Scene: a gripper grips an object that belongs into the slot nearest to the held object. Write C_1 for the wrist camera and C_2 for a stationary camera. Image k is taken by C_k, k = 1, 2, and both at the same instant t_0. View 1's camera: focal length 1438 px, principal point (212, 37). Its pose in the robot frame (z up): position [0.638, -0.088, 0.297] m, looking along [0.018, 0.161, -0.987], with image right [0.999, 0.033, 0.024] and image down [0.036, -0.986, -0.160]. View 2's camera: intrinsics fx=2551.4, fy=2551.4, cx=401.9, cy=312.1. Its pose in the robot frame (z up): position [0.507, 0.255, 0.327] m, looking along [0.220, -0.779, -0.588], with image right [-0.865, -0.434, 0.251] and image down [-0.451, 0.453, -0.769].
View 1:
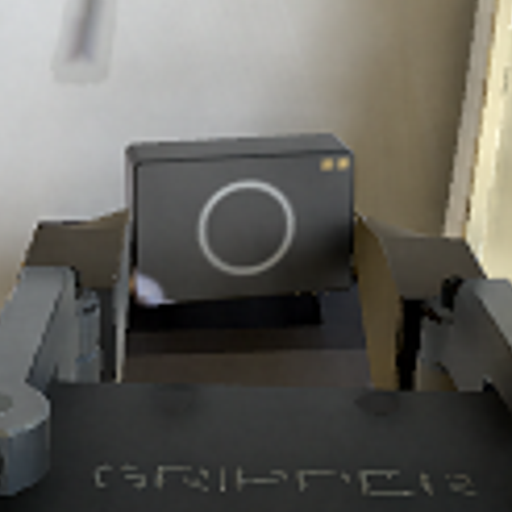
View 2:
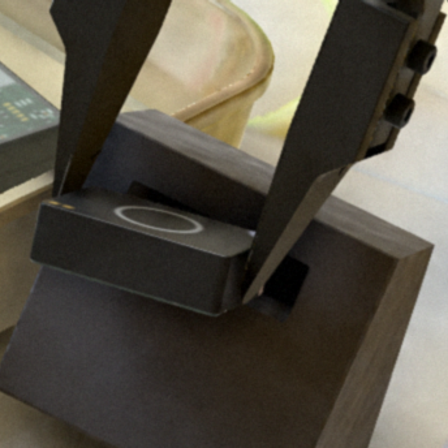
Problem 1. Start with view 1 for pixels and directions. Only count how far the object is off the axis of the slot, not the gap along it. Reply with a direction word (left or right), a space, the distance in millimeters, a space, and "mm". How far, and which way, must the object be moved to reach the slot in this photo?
left 4.9 mm

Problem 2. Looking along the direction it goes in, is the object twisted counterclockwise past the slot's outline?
Yes.

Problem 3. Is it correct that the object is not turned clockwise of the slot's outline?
Yes

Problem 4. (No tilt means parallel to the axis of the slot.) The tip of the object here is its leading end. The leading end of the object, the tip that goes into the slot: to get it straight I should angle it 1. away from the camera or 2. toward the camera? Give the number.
1

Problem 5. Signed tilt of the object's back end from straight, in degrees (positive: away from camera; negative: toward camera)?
+4°

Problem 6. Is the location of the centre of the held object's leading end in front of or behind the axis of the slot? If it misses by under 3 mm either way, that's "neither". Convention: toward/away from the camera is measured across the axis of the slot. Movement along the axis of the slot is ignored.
neither

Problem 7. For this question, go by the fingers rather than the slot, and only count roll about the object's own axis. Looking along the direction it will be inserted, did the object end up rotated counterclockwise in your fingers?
Yes
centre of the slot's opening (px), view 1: (209, 313)
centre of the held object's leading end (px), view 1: (238, 287)
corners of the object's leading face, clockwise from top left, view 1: (125, 283), (335, 268), (353, 291), (134, 307)
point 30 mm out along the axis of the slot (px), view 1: (204, 142)
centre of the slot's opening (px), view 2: (208, 251)
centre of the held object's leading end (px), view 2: (177, 239)
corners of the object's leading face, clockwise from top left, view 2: (92, 183), (276, 237), (263, 295), (81, 241)
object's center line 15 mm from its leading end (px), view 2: (146, 251)
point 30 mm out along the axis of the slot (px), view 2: (155, 267)
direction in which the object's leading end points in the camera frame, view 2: [0.28, -0.17, 0.94]
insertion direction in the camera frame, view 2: [0.23, -0.11, 0.97]
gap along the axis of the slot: 4.8 mm
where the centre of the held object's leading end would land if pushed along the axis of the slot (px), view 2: (186, 237)
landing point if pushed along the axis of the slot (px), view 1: (239, 313)

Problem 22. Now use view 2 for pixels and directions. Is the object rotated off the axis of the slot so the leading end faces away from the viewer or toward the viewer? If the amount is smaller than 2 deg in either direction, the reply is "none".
toward

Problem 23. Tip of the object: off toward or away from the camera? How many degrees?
Toward, 4°
